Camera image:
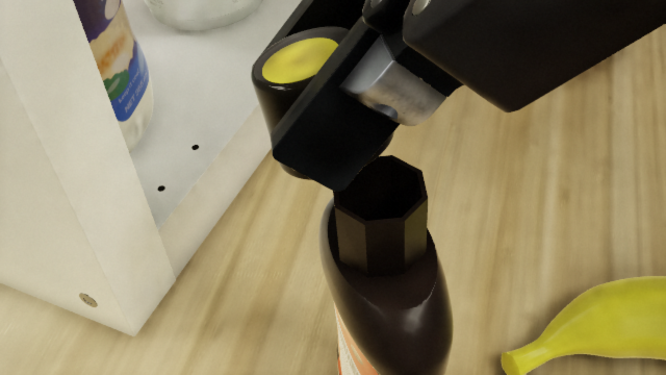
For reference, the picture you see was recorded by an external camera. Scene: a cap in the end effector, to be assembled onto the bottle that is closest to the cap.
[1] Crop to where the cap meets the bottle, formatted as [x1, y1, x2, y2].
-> [180, 0, 450, 270]
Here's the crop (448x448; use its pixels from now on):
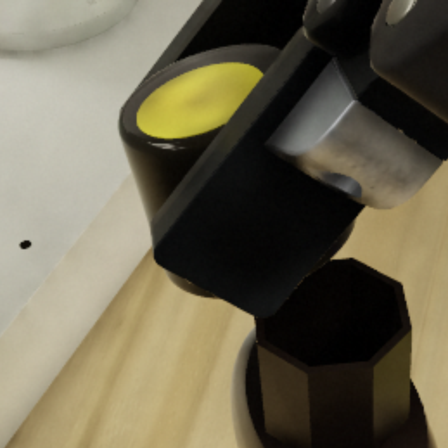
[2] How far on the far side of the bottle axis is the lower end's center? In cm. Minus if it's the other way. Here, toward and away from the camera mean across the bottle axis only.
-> 0.7
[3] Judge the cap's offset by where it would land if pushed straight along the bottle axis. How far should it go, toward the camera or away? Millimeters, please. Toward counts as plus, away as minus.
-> +7 mm
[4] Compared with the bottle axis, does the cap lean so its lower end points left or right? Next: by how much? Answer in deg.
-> Right, 13°
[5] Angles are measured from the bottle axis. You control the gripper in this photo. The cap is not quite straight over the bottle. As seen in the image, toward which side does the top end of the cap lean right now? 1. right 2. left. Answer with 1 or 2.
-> 2
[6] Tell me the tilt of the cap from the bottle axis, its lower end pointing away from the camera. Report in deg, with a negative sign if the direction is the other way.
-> -8
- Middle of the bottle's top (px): (331, 313)
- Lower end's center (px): (259, 233)
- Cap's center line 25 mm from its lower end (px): (209, 98)
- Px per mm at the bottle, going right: 6.2
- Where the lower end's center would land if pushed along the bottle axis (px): (263, 288)
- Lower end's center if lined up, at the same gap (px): (329, 258)
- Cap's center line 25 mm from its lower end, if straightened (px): (247, 104)
